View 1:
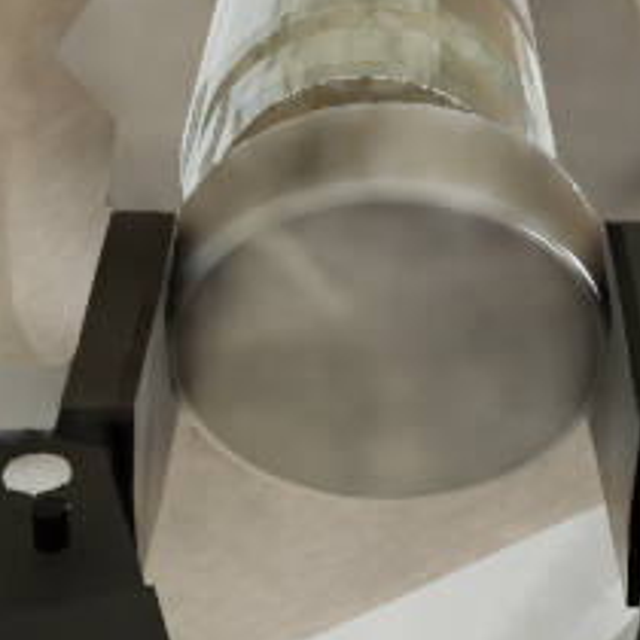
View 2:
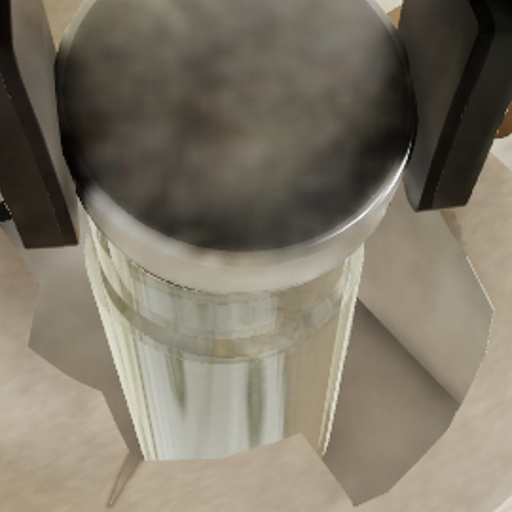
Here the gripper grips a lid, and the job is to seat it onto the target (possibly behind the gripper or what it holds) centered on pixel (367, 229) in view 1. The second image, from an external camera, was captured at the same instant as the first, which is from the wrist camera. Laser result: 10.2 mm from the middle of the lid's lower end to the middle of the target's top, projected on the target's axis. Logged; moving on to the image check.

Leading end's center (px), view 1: (387, 270)
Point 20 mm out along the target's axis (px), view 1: (365, 321)
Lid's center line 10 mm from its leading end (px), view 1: (387, 340)
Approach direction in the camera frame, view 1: [-0.02, -0.43, 0.90]
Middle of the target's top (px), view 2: (224, 185)
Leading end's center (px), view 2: (238, 135)
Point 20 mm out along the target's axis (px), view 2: (219, 88)
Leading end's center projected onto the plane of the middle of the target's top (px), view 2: (239, 181)
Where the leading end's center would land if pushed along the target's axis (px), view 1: (388, 226)
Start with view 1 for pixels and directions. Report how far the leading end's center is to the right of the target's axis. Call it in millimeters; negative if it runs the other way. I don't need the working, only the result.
+2.2
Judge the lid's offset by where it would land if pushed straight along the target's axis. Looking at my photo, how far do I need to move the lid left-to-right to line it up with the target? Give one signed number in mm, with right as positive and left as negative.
-2.2 mm
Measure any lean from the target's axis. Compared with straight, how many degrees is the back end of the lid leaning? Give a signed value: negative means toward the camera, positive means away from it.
+15°
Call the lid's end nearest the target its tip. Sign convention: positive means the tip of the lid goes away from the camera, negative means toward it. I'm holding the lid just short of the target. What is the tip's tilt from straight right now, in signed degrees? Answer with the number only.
-15
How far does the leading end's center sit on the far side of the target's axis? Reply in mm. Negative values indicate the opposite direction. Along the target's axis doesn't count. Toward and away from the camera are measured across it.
-0.4
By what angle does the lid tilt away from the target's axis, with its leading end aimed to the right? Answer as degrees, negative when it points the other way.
0
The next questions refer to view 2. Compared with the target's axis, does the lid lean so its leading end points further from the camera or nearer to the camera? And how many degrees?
Further, 15°
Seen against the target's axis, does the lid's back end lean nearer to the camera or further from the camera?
Nearer
